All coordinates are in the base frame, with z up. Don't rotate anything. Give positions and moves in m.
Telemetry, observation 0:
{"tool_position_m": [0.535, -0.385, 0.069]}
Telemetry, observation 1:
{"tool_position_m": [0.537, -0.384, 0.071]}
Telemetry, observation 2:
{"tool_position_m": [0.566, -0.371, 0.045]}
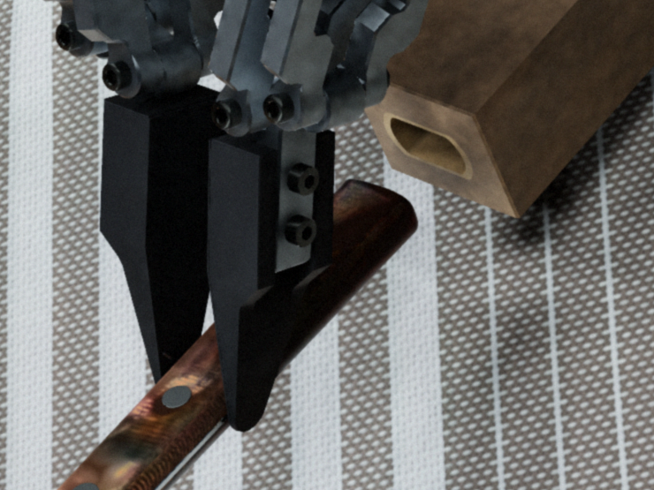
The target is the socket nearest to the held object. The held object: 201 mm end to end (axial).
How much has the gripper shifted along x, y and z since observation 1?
[0.029, 0.013, -0.026]
